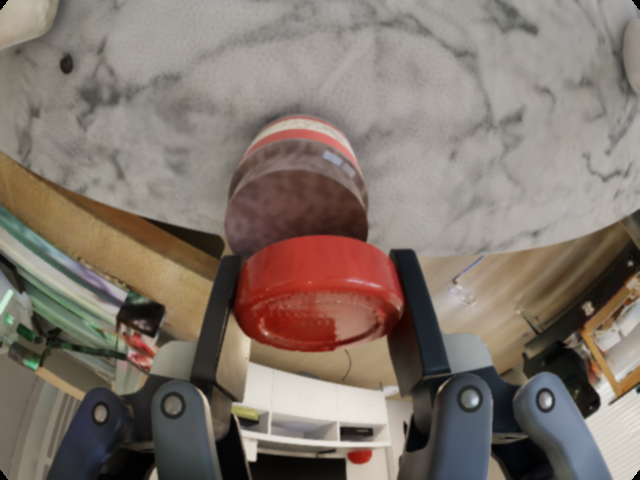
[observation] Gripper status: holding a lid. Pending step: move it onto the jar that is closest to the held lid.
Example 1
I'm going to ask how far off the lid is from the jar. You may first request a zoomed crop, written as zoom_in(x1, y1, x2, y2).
zoom_in(190, 150, 450, 410)
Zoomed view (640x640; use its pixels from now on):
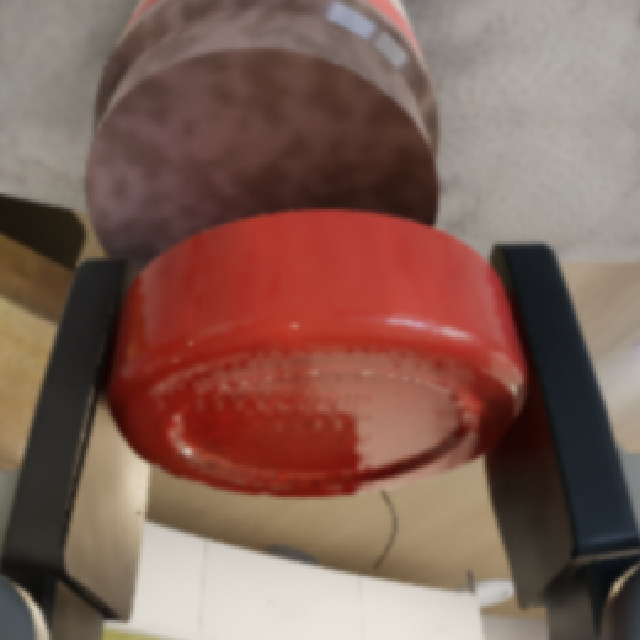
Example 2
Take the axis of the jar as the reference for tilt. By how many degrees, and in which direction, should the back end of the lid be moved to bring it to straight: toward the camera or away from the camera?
10°, toward the camera
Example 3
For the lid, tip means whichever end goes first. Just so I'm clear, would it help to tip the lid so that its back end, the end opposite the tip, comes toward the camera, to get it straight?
Yes
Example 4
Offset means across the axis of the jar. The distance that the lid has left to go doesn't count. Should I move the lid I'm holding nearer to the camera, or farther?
I should move it nearer.
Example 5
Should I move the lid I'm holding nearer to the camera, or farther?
I should move it nearer.
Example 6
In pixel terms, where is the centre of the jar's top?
[260, 213]
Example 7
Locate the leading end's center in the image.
[315, 336]
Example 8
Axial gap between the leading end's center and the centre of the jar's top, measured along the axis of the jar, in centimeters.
0.8 cm
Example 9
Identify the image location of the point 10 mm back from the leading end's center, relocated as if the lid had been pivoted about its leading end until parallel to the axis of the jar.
[316, 408]
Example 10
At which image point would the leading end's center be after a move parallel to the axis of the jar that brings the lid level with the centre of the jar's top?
[313, 288]
